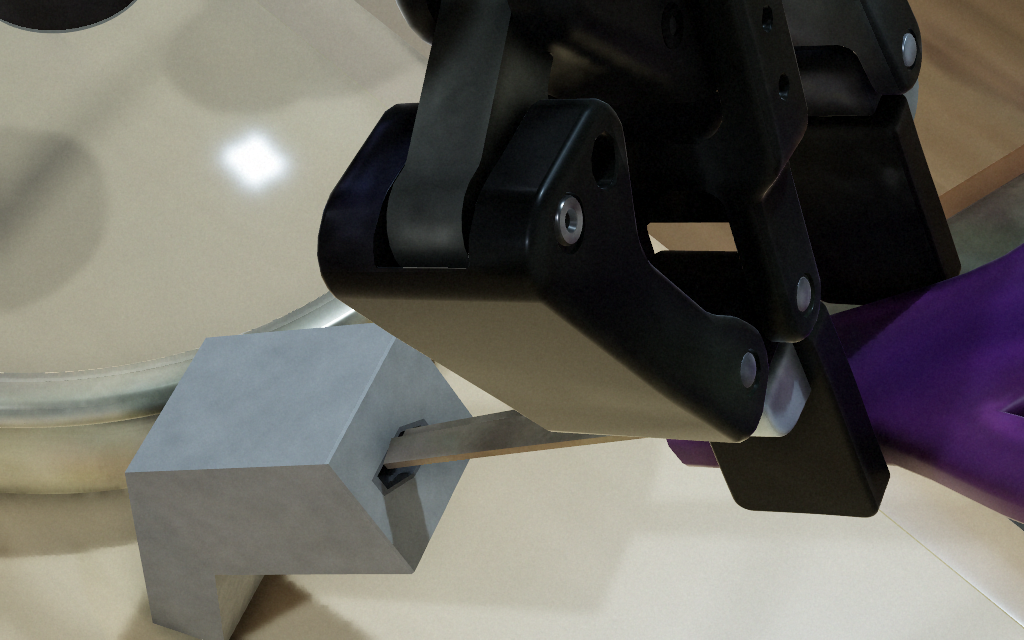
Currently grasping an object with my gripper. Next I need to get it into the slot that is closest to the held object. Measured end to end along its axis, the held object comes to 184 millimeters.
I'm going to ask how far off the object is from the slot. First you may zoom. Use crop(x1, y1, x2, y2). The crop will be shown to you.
crop(280, 340, 580, 640)
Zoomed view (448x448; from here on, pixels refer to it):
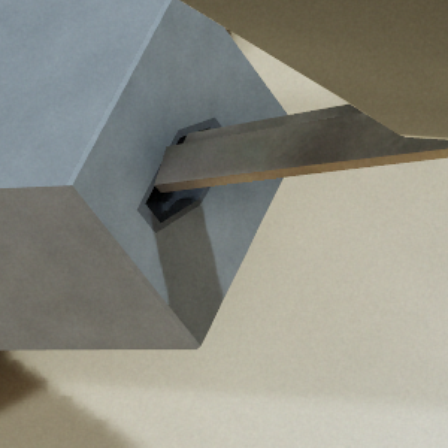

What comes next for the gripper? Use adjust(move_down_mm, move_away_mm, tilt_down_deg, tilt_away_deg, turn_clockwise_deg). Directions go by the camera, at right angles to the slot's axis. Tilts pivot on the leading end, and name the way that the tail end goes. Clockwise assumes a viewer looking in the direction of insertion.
adjust(1.4, 3.7, 5, 3, 0)
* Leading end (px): [168, 163]
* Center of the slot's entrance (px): [185, 175]
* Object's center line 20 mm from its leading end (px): [299, 143]
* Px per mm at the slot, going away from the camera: 5.4
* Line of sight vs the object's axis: 48°
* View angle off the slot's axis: 51°
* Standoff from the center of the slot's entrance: 1 mm
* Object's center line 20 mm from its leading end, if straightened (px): [306, 157]
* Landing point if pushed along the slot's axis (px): [165, 163]
